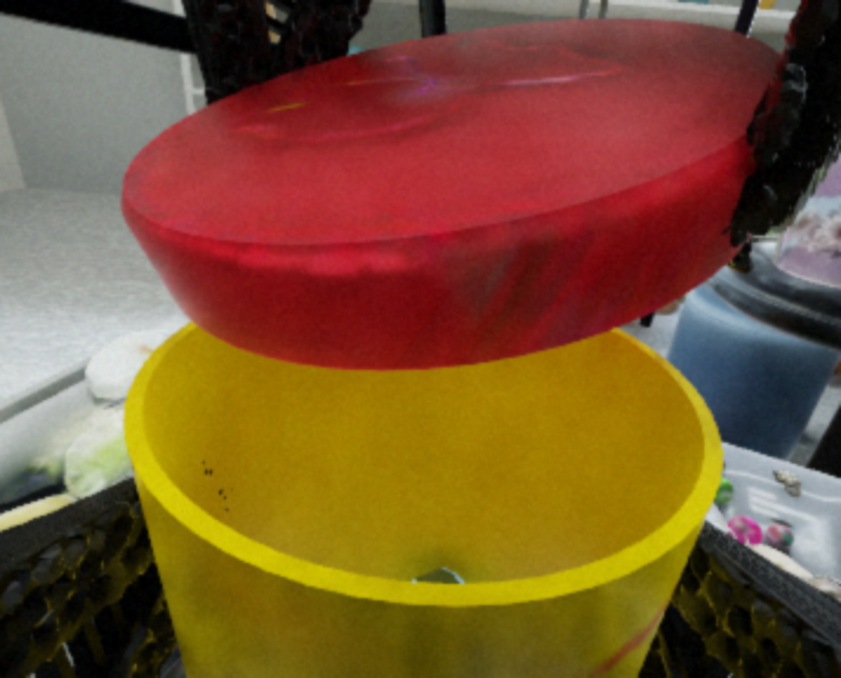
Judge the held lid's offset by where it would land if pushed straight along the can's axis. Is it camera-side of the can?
No.

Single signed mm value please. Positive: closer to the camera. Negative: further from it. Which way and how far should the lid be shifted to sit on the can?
14.3

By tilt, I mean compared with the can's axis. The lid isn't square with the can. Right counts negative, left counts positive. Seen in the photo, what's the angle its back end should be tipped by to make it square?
-12°

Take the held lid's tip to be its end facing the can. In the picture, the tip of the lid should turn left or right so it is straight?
left

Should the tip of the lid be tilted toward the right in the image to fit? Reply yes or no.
no

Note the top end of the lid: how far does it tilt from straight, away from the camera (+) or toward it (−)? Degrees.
-16°

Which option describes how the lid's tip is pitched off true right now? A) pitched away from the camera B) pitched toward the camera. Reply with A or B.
A
